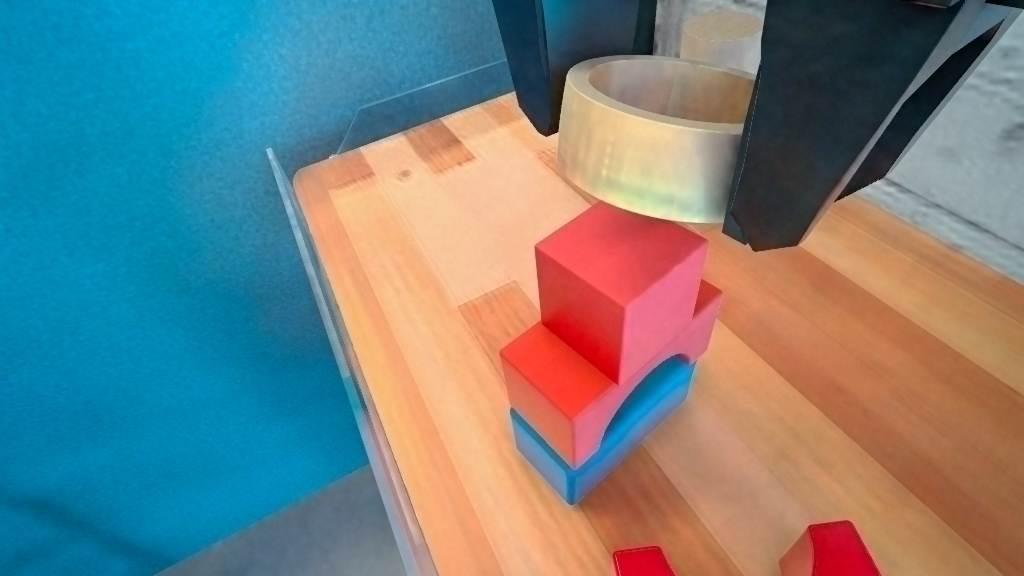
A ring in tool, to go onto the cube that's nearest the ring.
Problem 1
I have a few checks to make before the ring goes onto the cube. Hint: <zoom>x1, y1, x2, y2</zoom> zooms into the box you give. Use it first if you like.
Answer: <zoom>420, 40, 900, 520</zoom>
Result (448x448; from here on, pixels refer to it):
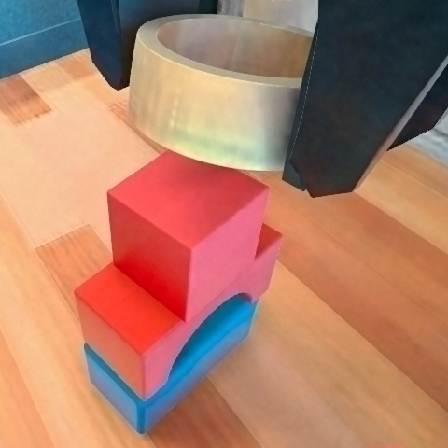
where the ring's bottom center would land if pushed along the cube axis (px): (217, 206)
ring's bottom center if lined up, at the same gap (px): (189, 101)
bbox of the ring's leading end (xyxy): [127, 80, 333, 171]

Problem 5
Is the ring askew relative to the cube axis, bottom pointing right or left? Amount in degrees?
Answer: left, 9 degrees

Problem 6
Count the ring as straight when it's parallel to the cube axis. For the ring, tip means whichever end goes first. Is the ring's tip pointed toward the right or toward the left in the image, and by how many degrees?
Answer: Toward the left, 9°
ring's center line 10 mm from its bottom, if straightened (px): (232, 73)

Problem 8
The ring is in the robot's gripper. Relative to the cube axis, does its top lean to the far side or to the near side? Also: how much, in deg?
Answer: far side, 11 degrees

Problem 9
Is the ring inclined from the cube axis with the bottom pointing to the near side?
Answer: yes
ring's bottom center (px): (227, 118)

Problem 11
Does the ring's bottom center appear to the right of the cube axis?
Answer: yes

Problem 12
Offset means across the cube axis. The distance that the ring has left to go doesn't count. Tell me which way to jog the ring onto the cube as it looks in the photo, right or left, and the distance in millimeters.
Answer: Left, 7.8 millimeters
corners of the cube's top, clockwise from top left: (104, 190), (181, 138), (272, 184), (191, 250)

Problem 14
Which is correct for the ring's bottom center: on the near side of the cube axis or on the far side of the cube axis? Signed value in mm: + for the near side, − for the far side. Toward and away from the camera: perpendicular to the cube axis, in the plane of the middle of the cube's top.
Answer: 6.1

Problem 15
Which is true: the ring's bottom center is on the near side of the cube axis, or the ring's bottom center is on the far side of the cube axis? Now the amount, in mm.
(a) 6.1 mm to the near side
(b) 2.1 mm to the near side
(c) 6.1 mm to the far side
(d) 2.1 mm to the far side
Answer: a
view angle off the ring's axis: 67 degrees
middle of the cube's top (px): (186, 187)
